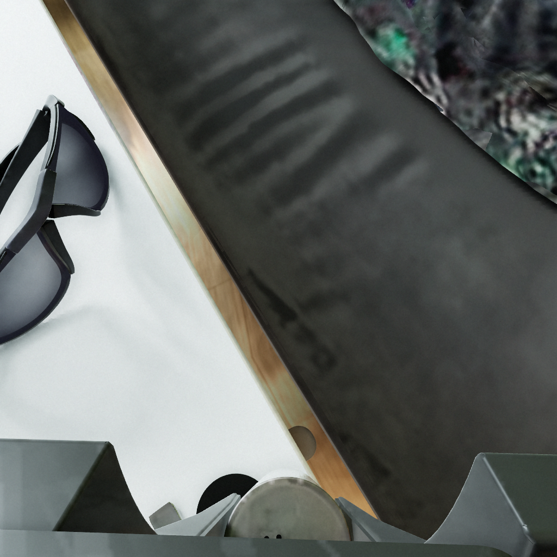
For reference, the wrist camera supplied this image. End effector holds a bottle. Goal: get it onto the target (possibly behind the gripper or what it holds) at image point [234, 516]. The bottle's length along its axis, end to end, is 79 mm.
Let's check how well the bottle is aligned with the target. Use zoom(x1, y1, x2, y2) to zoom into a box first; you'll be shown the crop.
zoom(120, 257, 420, 557)
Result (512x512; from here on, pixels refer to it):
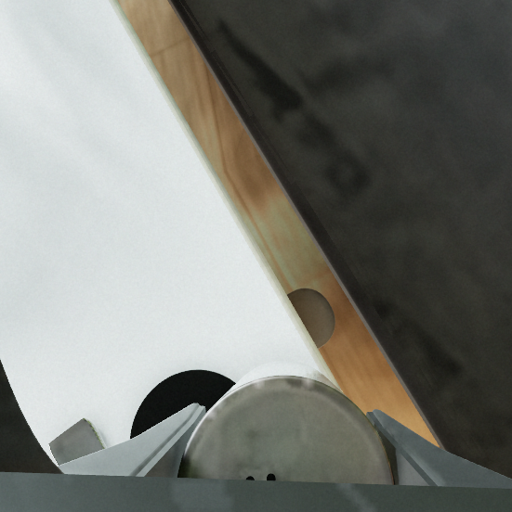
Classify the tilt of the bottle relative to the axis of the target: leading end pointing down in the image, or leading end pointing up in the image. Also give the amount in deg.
down, 4 degrees
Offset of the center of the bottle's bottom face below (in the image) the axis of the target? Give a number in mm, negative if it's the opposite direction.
-2.8
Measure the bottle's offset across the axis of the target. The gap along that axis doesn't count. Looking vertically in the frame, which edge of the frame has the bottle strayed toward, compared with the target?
The top edge
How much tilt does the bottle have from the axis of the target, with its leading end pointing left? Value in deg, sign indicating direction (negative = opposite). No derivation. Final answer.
1
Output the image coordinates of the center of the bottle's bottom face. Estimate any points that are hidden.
(284, 432)
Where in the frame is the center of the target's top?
(195, 442)
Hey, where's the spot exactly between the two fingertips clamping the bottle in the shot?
(279, 425)
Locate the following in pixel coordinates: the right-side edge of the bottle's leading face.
(351, 433)
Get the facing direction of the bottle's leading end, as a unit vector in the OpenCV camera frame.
[0.02, 0.37, 0.93]
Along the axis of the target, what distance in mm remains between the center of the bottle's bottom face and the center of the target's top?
Can't tell exactly when looking along the axis: about 0 to 11 mm. A side view would help.
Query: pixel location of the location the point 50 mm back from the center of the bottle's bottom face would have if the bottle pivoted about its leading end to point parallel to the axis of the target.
(280, 489)
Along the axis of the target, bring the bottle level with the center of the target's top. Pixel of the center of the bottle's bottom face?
(285, 430)
